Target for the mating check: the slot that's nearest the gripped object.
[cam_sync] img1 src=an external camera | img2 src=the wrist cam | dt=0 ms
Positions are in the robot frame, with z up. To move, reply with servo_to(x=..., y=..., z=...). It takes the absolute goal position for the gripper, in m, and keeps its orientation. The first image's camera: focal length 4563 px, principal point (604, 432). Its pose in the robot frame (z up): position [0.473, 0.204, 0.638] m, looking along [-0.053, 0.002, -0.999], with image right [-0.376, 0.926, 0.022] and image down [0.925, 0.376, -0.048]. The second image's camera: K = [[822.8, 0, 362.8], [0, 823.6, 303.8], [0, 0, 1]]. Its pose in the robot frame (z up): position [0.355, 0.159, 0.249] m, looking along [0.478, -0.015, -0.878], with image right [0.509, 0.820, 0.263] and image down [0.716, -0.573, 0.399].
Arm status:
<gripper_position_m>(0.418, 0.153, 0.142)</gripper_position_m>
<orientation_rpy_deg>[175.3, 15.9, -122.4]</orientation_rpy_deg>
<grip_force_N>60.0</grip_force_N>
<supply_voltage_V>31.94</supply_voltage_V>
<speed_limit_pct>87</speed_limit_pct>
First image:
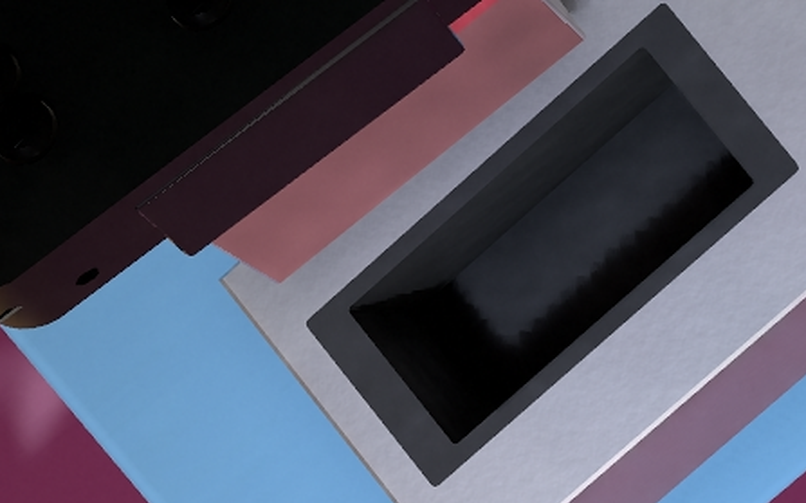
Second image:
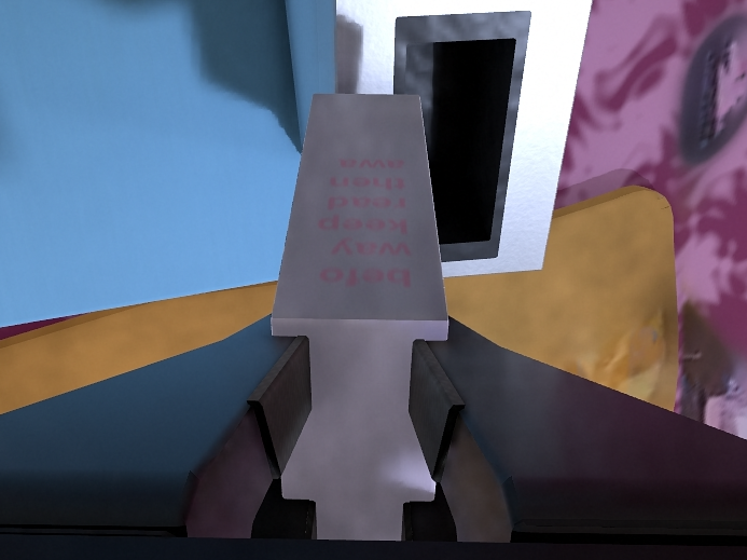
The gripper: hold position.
servo_to(x=0.418, y=0.153, z=0.142)

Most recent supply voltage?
31.94 V
